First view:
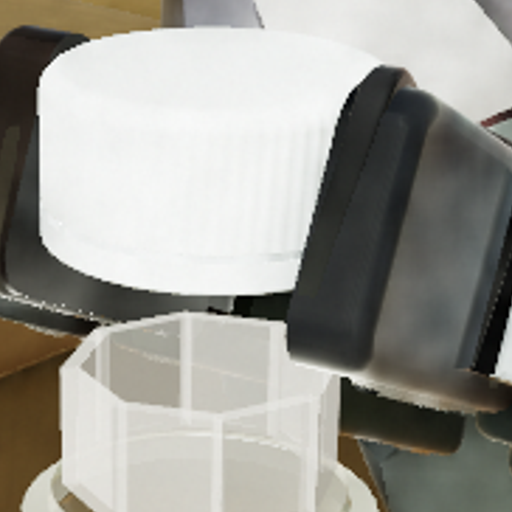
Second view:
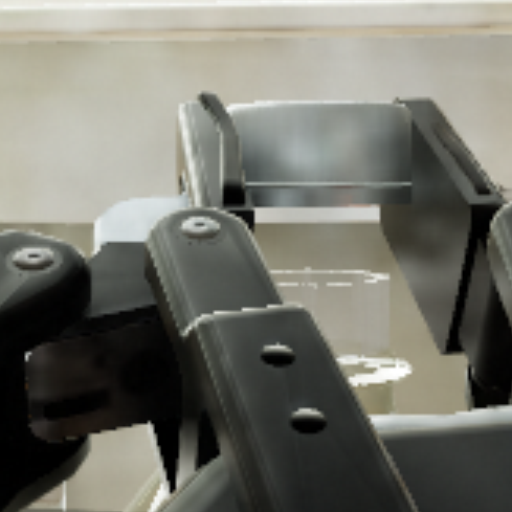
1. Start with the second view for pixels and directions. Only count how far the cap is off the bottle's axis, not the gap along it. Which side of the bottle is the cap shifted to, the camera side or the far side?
The camera side, 2.0 mm.
